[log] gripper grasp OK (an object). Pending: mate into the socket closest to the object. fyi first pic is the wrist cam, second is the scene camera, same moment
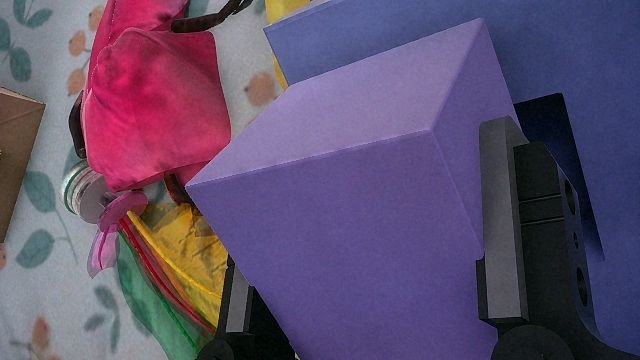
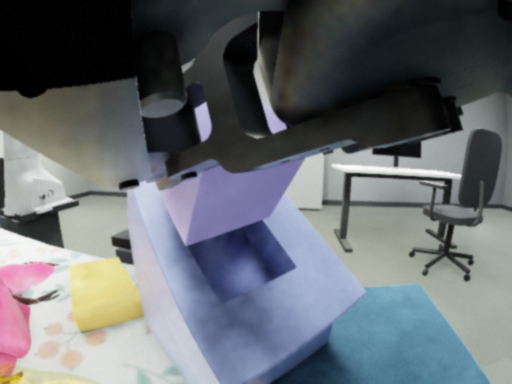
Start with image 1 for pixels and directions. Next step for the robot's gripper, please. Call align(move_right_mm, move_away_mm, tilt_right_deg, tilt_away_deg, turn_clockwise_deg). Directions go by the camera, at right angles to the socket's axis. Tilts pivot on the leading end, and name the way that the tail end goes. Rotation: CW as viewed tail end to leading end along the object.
align(22.0, 18.2, 1, -6, 1)
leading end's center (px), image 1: (416, 145)
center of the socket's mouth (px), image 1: (485, 201)
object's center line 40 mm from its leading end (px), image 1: (366, 242)
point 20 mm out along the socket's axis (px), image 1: (476, 240)
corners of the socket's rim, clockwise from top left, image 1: (369, 141), (561, 91), (608, 263), (427, 284)
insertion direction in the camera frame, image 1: [0.35, -0.47, 0.81]
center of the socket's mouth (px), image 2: (237, 245)
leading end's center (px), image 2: (209, 194)
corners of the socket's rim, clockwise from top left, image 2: (174, 219), (251, 204), (298, 268), (218, 304)
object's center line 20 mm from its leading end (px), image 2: (217, 167)
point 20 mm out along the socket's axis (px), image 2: (249, 222)
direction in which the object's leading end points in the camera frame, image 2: [-0.33, 0.66, 0.67]
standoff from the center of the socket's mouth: 14.9 mm
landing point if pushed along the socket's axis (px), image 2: (203, 212)
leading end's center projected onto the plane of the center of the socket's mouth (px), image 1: (428, 122)
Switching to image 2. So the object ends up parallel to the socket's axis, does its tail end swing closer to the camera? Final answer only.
no
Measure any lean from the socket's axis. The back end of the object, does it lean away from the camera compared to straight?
No
